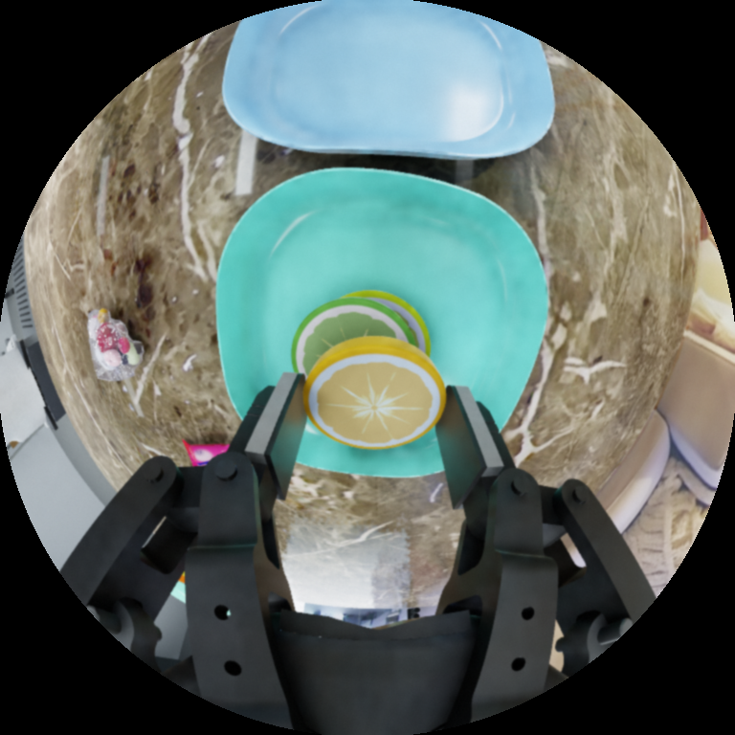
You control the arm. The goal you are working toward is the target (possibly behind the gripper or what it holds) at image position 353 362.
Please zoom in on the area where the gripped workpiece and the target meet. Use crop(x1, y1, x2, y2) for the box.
crop(210, 220, 490, 500)
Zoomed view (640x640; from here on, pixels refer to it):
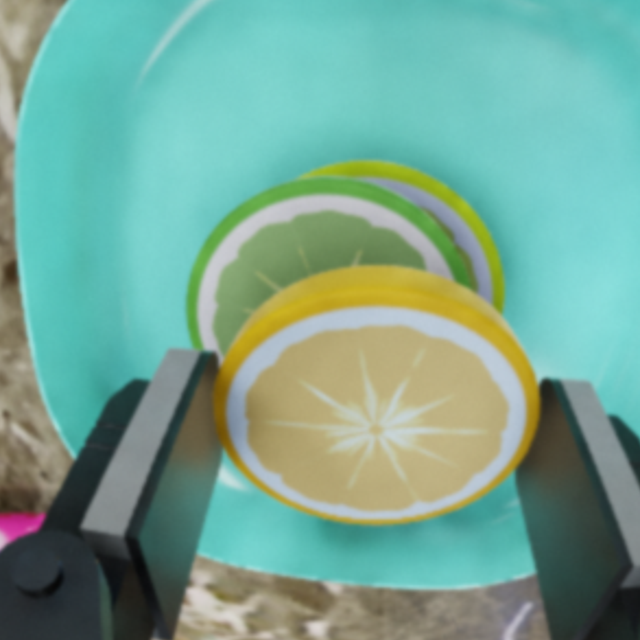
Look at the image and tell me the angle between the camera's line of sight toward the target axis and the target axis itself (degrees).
26°
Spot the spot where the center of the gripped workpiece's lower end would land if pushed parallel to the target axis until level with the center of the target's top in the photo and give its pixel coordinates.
(376, 365)
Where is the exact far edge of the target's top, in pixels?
(321, 445)
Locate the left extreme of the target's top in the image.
(183, 315)
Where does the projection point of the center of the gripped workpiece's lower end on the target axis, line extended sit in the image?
(323, 353)
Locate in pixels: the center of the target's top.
(327, 327)
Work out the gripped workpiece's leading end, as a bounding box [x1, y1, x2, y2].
[226, 261, 525, 488]
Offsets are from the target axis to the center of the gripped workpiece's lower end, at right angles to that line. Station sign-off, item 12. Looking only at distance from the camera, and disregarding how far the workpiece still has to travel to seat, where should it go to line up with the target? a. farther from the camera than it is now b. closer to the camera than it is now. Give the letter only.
b
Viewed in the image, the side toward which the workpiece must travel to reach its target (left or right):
Left
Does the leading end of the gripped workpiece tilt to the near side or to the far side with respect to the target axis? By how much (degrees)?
Near side, 10°
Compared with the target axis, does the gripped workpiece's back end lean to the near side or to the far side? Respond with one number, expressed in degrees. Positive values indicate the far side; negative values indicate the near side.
10
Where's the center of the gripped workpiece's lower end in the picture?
(376, 394)
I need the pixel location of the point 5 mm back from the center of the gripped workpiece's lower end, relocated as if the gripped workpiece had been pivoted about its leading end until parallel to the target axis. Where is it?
(376, 411)
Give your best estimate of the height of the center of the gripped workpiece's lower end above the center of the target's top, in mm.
9 mm
